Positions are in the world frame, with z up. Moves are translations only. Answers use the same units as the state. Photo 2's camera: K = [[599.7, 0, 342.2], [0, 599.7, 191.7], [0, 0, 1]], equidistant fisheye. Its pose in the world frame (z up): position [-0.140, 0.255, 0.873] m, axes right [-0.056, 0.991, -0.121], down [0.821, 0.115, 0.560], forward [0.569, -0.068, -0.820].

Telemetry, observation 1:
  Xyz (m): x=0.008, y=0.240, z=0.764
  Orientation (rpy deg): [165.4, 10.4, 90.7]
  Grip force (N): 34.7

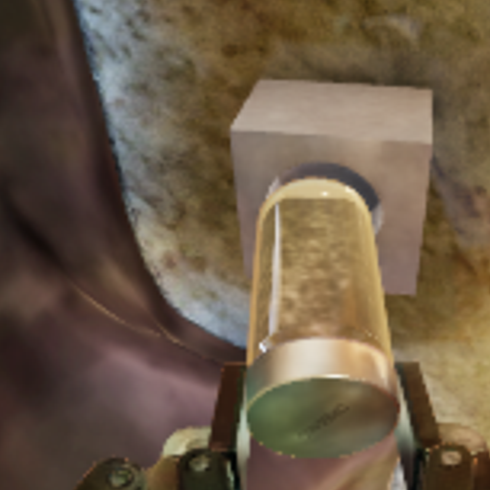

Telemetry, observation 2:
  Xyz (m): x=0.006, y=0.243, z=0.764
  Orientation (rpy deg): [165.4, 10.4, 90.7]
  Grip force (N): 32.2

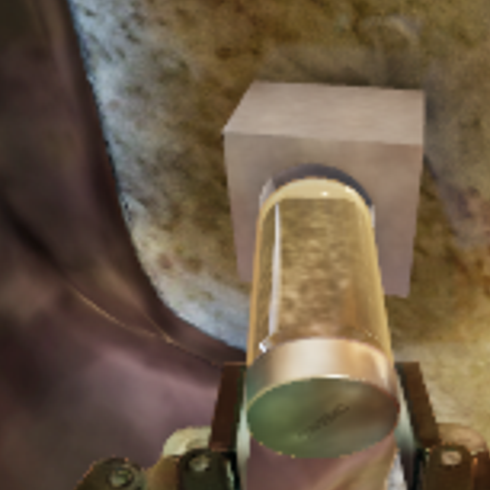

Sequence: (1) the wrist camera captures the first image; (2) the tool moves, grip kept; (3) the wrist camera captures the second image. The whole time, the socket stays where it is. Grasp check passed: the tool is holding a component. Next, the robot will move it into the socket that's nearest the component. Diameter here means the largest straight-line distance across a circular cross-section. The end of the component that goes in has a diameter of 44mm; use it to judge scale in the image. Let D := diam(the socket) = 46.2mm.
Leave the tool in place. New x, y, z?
x=0.006, y=0.243, z=0.764
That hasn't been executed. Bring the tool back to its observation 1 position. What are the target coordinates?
x=0.008, y=0.240, z=0.764
